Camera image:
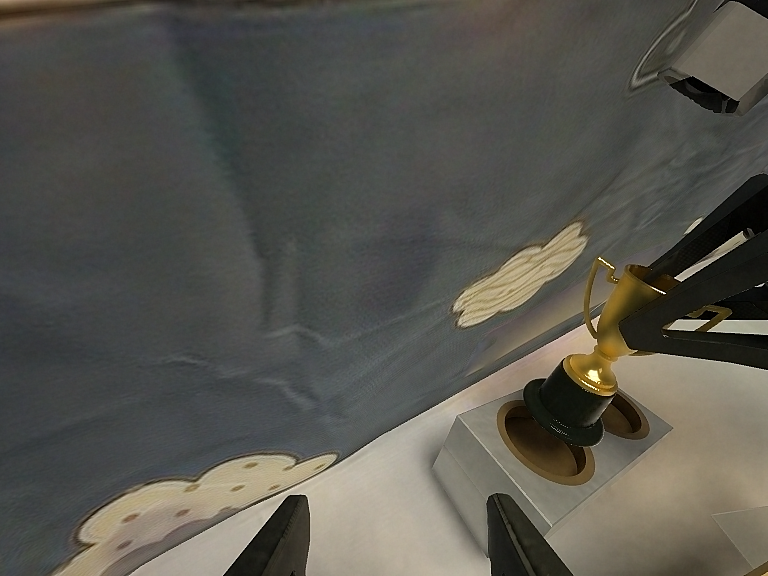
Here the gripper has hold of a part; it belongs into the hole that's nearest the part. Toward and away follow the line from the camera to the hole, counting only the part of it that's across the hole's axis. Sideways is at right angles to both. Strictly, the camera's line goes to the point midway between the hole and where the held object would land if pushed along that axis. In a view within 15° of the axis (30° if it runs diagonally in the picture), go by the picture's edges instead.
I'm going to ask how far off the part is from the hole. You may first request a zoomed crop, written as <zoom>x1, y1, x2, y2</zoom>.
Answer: <zoom>390, 246, 720, 576</zoom>
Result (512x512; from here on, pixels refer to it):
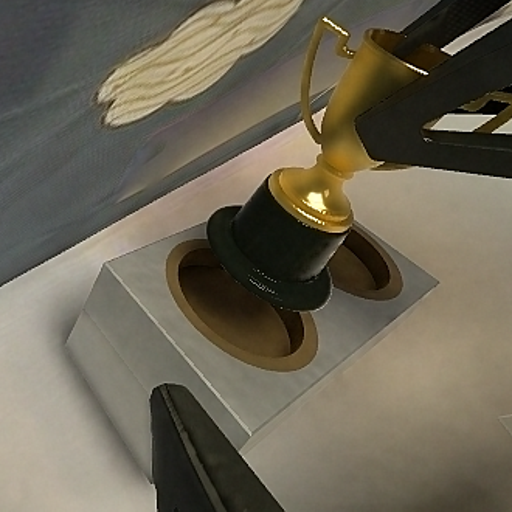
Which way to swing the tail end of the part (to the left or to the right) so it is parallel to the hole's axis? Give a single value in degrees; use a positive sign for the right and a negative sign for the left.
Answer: -3
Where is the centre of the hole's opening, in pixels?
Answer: (239, 297)
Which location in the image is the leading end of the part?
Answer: (266, 255)
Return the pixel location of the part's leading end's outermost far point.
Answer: (285, 227)
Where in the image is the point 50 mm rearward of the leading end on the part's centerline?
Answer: (336, 163)
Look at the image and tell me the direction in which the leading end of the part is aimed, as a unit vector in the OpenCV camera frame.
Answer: [-0.22, 0.82, 0.52]
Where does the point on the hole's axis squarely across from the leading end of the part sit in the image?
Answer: (267, 254)
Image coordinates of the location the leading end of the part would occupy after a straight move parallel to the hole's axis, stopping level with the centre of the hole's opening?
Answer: (237, 298)
